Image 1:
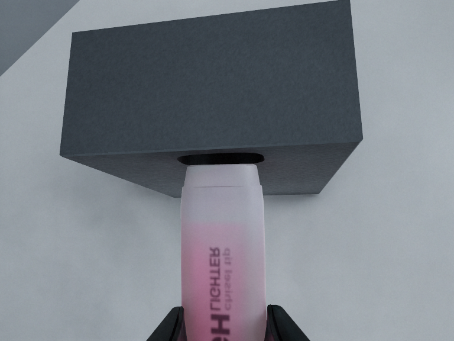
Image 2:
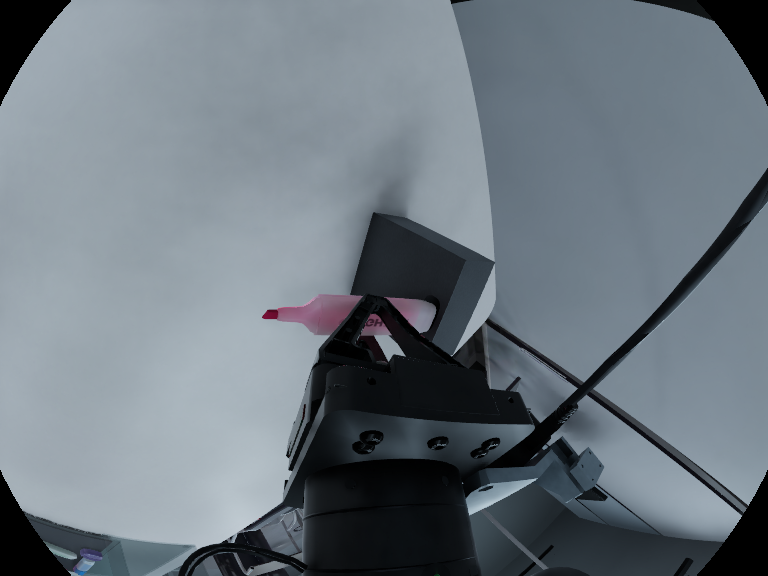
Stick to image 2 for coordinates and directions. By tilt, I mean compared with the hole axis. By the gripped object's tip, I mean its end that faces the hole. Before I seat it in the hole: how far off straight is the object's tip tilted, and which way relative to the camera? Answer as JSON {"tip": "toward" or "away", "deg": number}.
{"tip": "toward", "deg": 8}
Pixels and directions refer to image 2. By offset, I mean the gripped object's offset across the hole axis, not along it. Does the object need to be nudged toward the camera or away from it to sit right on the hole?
Away from it
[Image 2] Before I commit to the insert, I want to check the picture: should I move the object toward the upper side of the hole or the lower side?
Move it toward the upper side in the picture.
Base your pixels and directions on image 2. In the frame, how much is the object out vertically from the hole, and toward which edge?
3 mm, toward the bottom edge
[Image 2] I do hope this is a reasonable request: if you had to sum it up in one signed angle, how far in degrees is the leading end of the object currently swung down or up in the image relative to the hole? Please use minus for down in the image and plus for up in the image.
-8°
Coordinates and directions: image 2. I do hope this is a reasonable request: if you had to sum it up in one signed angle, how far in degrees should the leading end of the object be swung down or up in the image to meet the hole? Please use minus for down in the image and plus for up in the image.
+8°
